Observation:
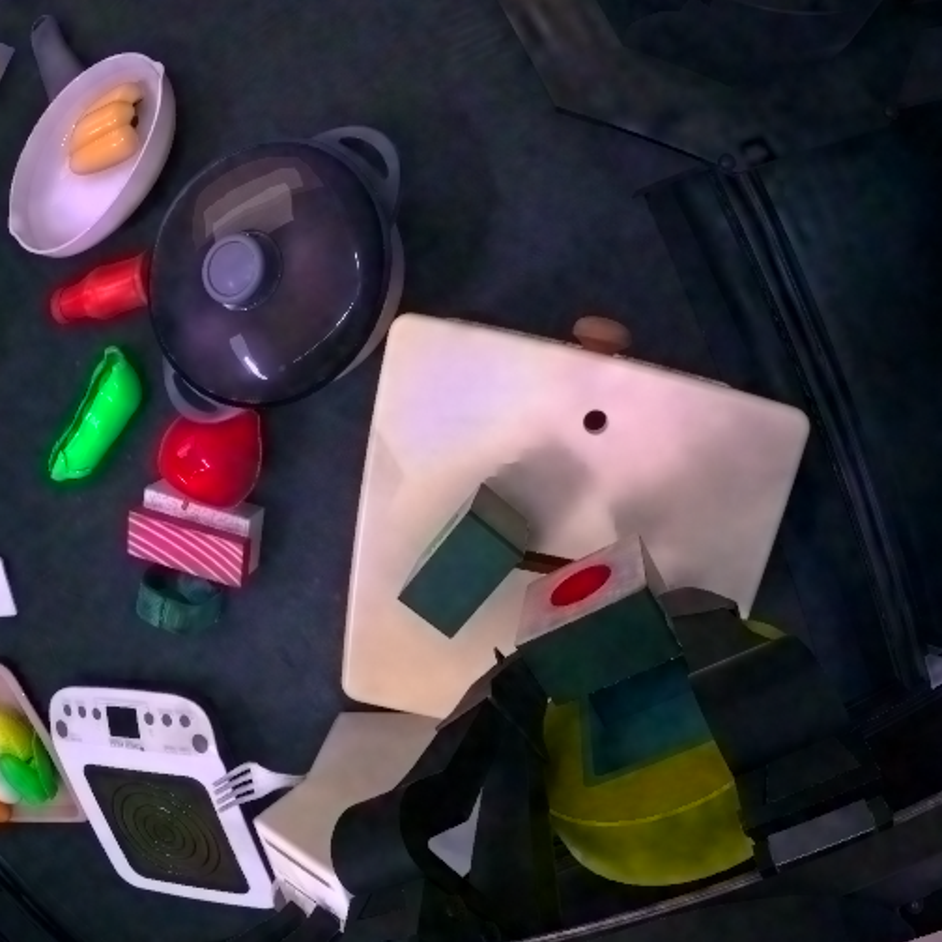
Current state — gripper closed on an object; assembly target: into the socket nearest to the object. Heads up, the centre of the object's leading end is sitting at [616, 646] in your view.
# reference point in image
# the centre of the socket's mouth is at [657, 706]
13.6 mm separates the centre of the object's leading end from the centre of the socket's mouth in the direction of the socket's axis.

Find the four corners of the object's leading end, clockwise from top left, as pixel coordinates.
[561, 638], [669, 590], [683, 655], [555, 709]
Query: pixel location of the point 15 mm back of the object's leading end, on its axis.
[591, 603]
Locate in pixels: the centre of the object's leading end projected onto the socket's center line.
[637, 667]
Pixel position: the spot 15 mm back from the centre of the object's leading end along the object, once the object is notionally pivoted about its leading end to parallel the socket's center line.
[594, 602]
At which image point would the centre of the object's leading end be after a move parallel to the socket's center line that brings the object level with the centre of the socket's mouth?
[634, 683]
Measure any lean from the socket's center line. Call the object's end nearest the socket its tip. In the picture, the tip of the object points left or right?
right
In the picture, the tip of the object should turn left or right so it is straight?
left
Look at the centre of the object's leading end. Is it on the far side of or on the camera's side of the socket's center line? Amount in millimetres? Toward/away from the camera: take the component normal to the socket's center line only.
15.8 mm to the far side
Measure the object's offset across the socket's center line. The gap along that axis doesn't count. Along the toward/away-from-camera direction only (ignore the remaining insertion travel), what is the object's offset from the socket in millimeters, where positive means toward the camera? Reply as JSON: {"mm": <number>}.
{"mm": -15.8}
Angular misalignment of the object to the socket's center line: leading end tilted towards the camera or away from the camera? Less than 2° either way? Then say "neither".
neither
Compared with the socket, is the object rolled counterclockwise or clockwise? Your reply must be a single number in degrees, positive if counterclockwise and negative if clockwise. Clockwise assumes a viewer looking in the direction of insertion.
-4
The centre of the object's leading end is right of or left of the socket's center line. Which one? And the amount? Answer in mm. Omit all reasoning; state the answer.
2.7 mm left
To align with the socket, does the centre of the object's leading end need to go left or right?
right
